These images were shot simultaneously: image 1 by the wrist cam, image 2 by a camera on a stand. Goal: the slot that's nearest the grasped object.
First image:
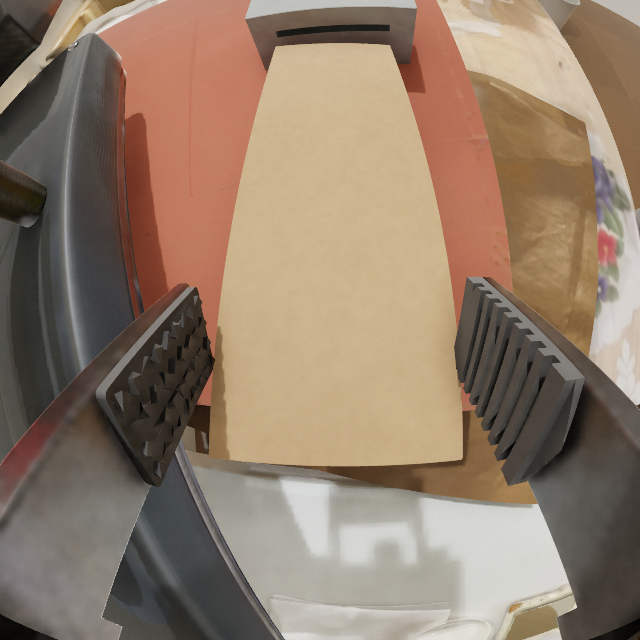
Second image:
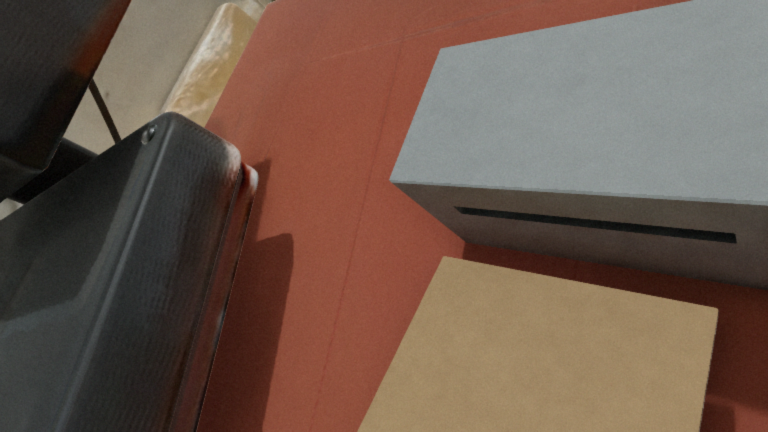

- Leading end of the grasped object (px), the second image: [557, 280]
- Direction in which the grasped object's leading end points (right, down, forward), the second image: [0.46, -0.78, 0.43]
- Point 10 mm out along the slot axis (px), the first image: [332, 37]

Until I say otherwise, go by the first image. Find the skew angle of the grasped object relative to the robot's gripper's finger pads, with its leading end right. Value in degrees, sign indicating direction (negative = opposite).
1

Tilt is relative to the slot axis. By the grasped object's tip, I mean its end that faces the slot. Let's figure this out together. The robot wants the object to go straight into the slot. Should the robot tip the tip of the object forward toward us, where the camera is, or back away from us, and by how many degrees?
Forward toward us, 14 degrees.
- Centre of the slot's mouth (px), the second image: [568, 221]

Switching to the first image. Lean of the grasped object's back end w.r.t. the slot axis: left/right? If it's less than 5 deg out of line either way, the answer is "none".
none

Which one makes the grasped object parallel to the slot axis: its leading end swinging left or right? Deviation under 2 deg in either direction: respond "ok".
ok
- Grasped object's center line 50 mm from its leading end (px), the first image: [334, 87]
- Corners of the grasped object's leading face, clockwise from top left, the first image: [275, 46], [389, 45], [389, 49], [276, 50]
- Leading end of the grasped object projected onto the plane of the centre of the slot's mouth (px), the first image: [332, 32]
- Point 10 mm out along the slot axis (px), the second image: [558, 260]
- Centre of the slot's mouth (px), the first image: [332, 28]

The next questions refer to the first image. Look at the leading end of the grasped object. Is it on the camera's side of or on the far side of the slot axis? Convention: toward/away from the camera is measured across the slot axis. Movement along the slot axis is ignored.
Far side
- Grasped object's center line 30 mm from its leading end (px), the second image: [515, 401]

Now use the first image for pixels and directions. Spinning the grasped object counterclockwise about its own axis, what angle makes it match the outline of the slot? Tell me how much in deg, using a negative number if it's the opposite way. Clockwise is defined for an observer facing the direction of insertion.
4
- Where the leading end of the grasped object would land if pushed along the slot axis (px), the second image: [572, 226]
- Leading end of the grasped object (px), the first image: [332, 45]
